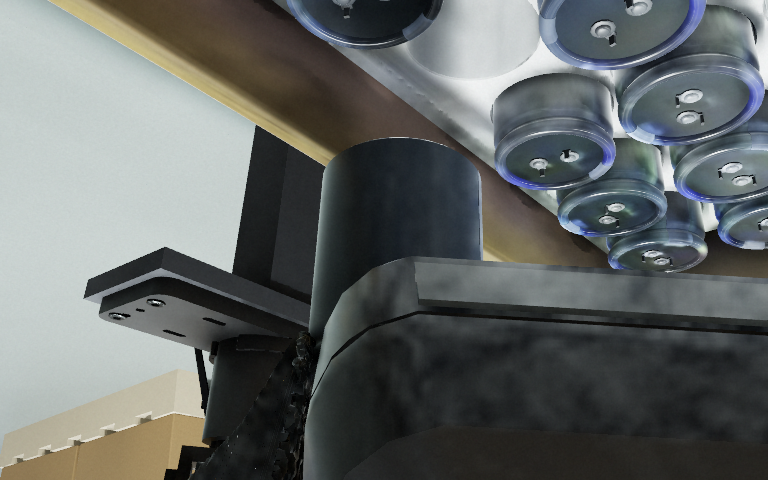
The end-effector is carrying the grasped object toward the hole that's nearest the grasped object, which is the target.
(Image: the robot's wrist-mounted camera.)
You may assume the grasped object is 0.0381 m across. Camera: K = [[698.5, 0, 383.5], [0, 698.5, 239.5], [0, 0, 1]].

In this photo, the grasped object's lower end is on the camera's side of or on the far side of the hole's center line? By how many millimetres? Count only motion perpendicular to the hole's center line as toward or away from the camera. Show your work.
Leading end at (401, 180), hole at (471, 36)
Gap along the axis ≈ 55.3 mm
Pushed straight in, it lands at (410, 8)
Its miss has a component of 28.3 px towards the camera
Scale that way ≈ 2.51 px/mm
Offset = 28.3 / 2.51 = 11.3 mm
Final answer: Camera's side, 11.3 mm
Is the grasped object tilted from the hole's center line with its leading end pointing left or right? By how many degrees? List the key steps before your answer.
Leading end at (401, 180)
10 mm back along its center line: (400, 216)
If it were straight, that would be at (399, 216)
The difference has a component of 0.7 px right
At about 4.2 px/mm, that's 0.7 / 4.2 = 0.2 mm
Its rear end leans asin(0.2 / 10) = 1° that way, so its leading end points left
Final answer: Left, 1°
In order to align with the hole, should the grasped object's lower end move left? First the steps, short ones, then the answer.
Leading end at (401, 180), hole at (471, 36)
Gap along the axis ≈ 55.3 mm
Pushed straight in, it lands at (410, 8)
Its miss has a component of 62.2 px left
Scale that way ≈ 3.53 px/mm
Offset = 62.2 / 3.53 = 17.6 mm
Final answer: No
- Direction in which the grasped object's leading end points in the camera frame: [0.04, -0.89, 0.46]
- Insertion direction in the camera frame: [0.05, -0.90, 0.43]
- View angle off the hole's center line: 48°
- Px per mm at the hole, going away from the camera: 2.4
